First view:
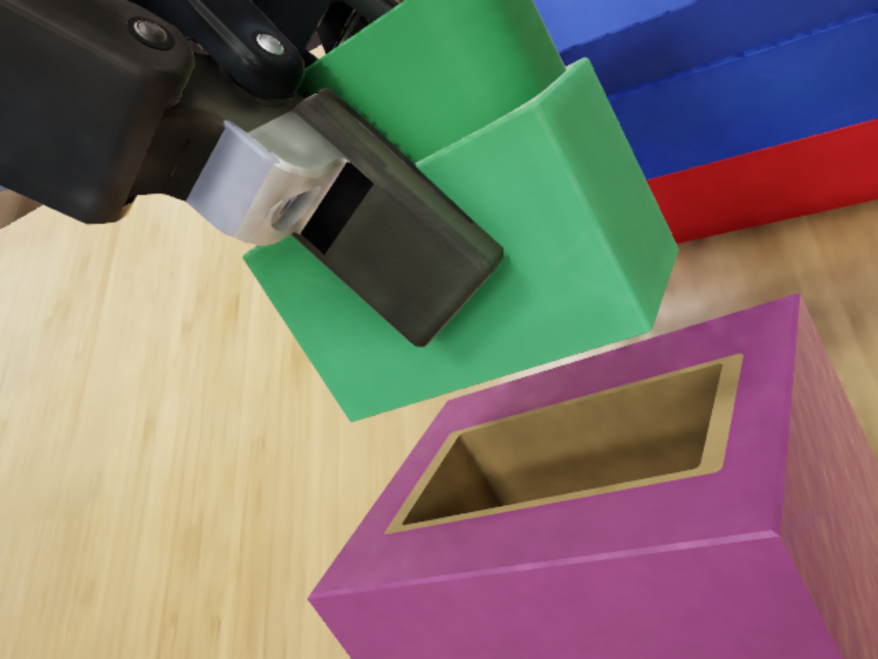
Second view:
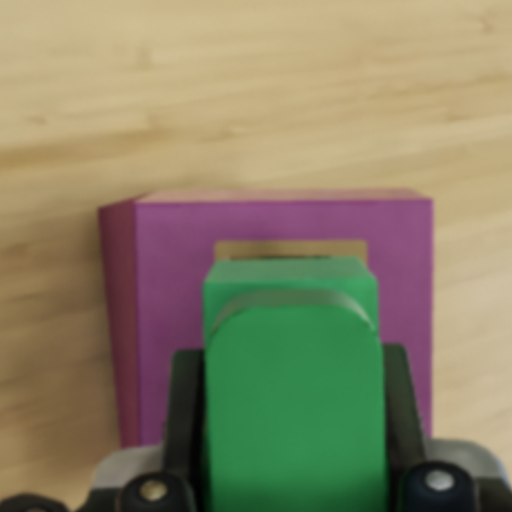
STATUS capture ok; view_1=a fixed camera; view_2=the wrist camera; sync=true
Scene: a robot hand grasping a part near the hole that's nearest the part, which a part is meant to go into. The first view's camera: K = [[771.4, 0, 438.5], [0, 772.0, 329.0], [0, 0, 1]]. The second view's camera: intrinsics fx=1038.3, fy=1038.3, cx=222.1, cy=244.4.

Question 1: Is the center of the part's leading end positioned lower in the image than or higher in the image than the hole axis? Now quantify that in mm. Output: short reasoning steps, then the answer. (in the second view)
Leading end at [290, 403], hole at [291, 388]
Gap along the axis ≈ 24.7 mm
Pushed straight in, it lands at [289, 376]
Its miss has a component of 12.0 px up in the image
Scale that way ≈ 4.1 px/mm
Offset = 12.0 / 4.1 = 2.9 mm
Answer: higher, 2.9 mm
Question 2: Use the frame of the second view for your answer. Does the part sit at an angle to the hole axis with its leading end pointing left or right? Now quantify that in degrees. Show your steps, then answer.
Leading end at [290, 403]
50 mm back along its center line: [296, 475]
If it were straight, that would be at [293, 481]
The difference has a component of 2.6 px right
At about 5.98 px/mm, that's 2.6 / 5.98 = 0.4 mm
Its tail end leans asin(0.4 / 50) = 0° that way
Answer: 0°
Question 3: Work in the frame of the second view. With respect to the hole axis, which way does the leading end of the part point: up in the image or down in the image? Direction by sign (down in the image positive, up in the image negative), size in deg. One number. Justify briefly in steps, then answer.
Leading end at [290, 403]
50 mm back along its center line: [296, 475]
If it were straight, that would be at [293, 481]
The difference has a component of 5.4 px up in the image
At about 5.79 px/mm, that's 5.4 / 5.79 = 0.9 mm
Its tail end leans asin(0.9 / 50) = 1° that way, so its leading end points down in the image
Answer: 1
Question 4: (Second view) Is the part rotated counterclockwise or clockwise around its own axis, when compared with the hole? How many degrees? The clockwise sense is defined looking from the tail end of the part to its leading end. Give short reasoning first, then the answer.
Across its leading end, its midline runs from [218, 405] to [363, 401]
Matched to the hole, that would run from [218, 403] to [363, 403]
So it's rolled about 1° counterclockwise
Answer: counterclockwise, 1°
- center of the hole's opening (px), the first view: [555, 447]
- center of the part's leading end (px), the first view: [508, 339]
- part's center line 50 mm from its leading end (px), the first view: [371, 96]
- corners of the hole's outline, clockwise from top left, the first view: [459, 433], [723, 362], [699, 468], [400, 526]
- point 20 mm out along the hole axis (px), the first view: [506, 364]
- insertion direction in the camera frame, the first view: [0.50, 0.83, 0.25]
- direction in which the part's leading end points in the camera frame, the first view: [0.49, 0.83, 0.27]
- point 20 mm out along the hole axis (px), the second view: [292, 411]
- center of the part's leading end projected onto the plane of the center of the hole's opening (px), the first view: [568, 443]
